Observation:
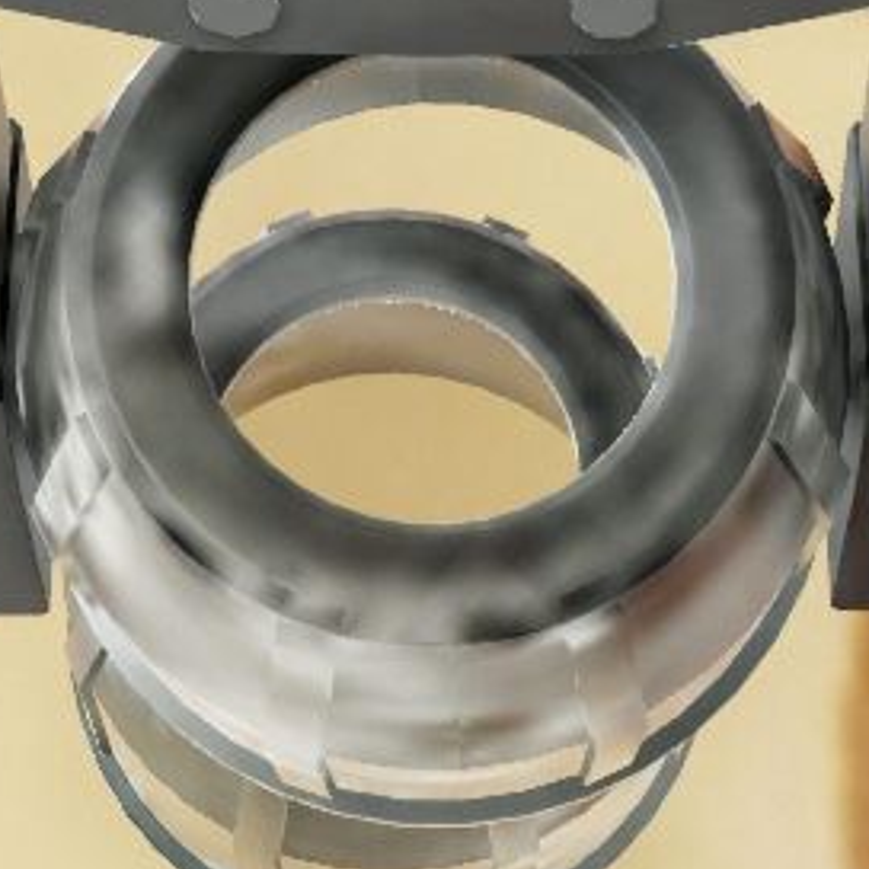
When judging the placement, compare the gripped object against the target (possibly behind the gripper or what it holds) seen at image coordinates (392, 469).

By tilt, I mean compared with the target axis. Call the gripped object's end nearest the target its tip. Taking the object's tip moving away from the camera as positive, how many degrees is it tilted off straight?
6.8°
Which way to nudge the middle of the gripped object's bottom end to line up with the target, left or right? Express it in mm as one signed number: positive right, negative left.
-2.8
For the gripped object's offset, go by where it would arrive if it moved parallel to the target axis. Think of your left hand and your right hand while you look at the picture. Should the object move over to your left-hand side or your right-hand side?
It should move over to the left-hand side.
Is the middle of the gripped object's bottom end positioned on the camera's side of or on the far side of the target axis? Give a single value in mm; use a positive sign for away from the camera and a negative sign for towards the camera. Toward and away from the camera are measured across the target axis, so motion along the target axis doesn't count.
0.2
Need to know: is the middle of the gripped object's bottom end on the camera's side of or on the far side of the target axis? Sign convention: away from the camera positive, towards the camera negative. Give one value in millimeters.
0.2
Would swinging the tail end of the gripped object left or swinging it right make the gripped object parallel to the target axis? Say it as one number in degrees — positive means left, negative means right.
-1.0
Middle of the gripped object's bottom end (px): (439, 434)
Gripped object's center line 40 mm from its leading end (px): (434, 302)
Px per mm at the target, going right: 16.4
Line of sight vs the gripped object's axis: 9.2°
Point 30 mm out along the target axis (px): (392, 319)
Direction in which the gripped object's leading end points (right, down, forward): [-0.07, 0.09, 0.99]
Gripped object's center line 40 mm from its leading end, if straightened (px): (449, 208)
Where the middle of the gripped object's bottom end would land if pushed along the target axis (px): (438, 466)
